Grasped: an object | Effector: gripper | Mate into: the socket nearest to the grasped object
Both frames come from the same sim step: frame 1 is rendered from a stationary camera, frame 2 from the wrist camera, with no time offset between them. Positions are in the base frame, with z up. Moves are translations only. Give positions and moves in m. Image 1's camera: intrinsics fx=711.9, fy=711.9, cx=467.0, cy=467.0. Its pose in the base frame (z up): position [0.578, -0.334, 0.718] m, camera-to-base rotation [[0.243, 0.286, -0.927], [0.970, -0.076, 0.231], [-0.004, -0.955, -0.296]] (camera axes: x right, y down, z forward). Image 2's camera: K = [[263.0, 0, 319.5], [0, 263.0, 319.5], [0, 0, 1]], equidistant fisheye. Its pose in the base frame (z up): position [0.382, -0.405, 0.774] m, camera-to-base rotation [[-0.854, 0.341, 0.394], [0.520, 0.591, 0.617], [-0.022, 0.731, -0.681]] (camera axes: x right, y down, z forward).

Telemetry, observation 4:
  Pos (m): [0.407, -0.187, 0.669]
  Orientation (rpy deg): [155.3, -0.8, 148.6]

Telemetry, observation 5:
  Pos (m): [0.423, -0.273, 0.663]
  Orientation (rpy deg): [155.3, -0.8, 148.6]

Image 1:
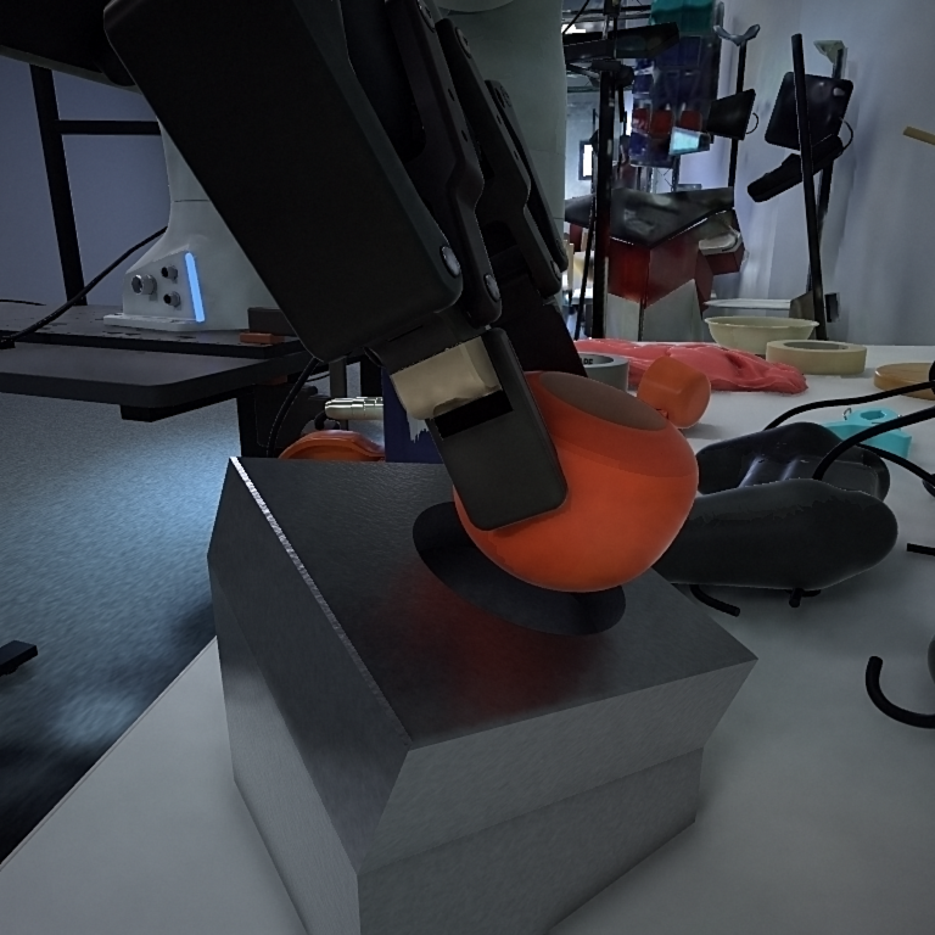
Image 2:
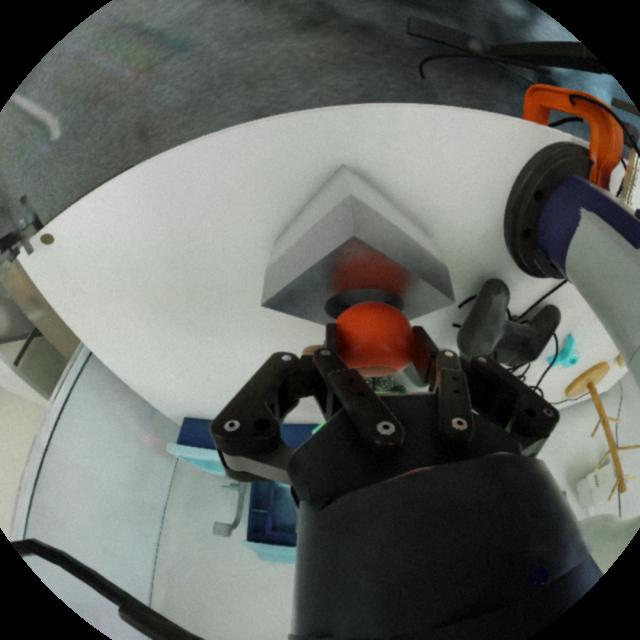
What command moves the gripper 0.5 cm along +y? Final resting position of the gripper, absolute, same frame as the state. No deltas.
[0.423, -0.268, 0.663]
